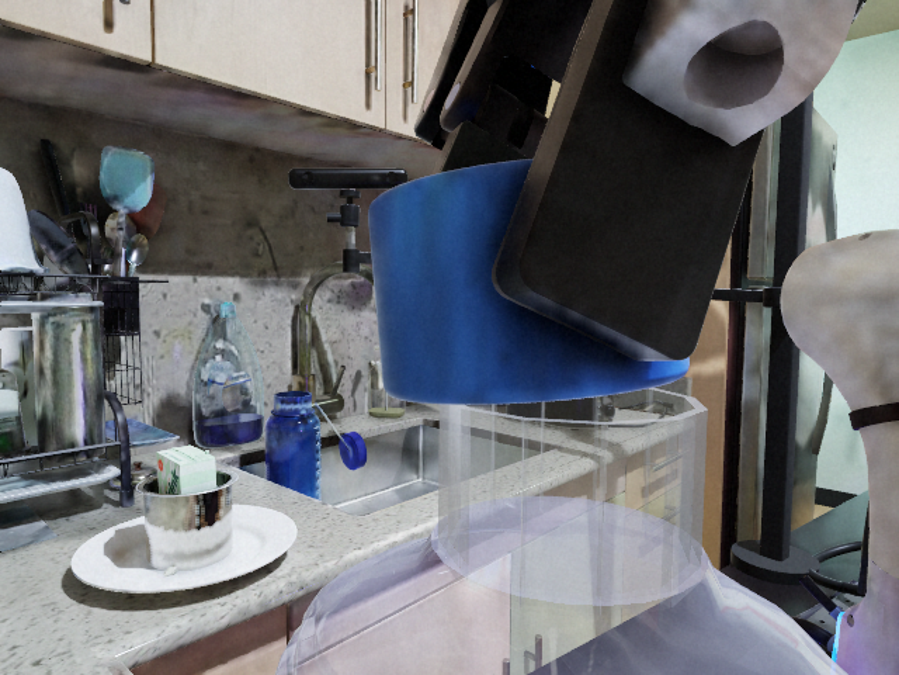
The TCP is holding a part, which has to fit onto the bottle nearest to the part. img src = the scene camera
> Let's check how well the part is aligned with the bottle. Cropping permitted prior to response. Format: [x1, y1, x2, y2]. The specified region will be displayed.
[270, 60, 800, 590]
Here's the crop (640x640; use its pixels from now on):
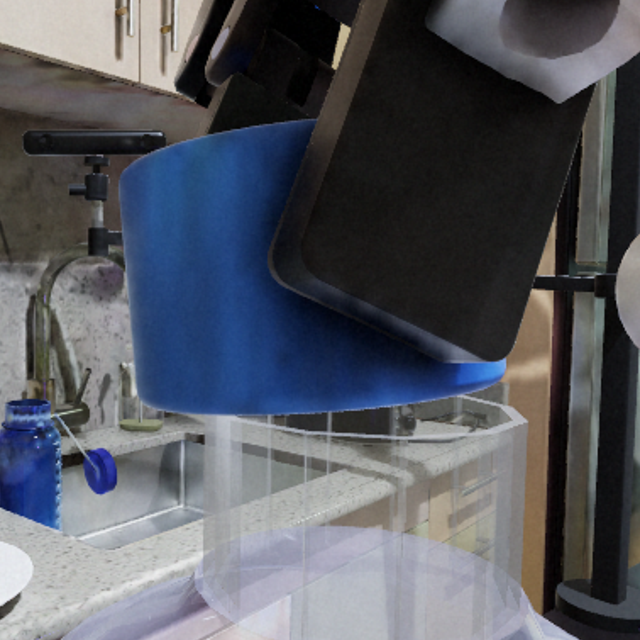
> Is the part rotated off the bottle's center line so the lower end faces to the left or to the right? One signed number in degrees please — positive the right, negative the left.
+6
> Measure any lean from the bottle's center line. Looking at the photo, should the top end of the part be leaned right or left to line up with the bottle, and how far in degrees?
Right, 6°
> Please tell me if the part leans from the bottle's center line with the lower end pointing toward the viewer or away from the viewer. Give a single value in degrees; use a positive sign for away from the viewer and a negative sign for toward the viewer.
-1
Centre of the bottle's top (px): [358, 406]
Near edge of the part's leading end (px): [308, 420]
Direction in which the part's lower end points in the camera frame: [0.09, 1.00, 0.04]
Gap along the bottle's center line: 2 mm
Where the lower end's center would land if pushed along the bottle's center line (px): [316, 405]
